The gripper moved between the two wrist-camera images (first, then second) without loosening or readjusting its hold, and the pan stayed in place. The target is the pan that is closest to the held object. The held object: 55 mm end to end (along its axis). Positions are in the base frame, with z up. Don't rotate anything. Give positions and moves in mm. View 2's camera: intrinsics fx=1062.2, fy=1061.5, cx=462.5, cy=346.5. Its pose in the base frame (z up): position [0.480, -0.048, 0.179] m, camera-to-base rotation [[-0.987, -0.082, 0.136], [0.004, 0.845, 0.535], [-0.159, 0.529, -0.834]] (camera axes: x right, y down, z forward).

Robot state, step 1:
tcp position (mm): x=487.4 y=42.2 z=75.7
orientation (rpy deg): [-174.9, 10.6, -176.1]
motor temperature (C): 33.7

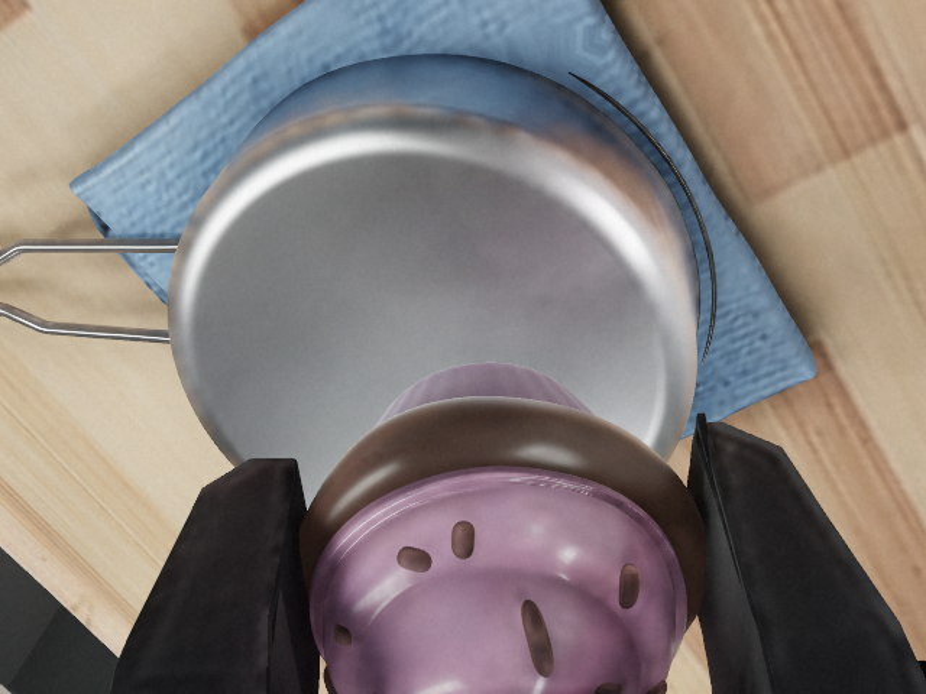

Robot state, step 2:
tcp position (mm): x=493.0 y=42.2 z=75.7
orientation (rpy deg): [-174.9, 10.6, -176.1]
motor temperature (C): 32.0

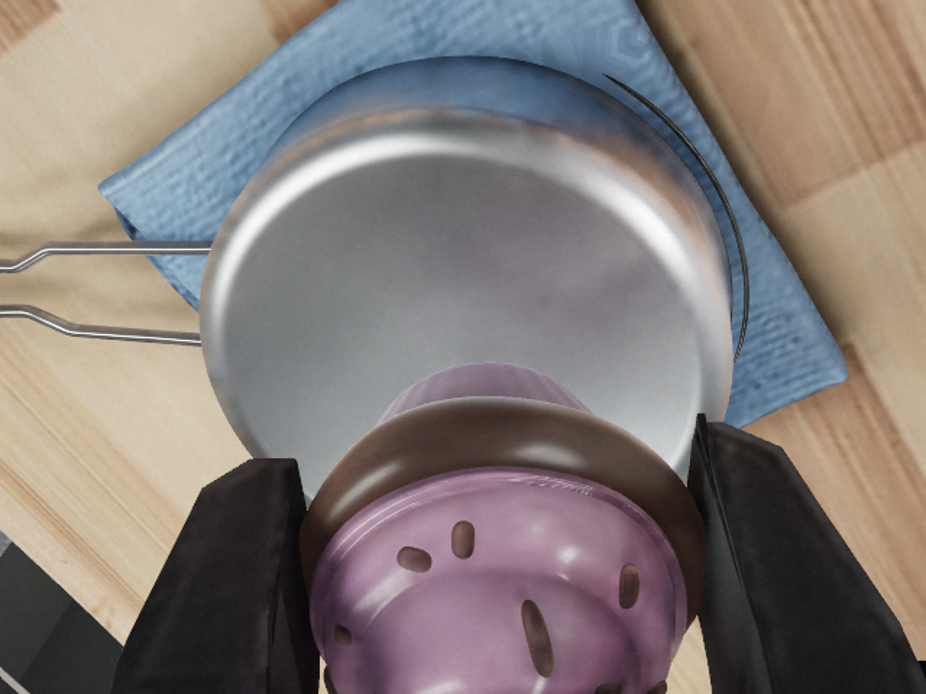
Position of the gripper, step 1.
x=487.4 y=42.2 z=75.7

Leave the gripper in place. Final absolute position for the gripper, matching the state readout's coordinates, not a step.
x=493.0 y=42.2 z=75.7

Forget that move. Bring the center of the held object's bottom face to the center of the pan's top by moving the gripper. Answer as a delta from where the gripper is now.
x=8.5 y=5.5 z=-23.1
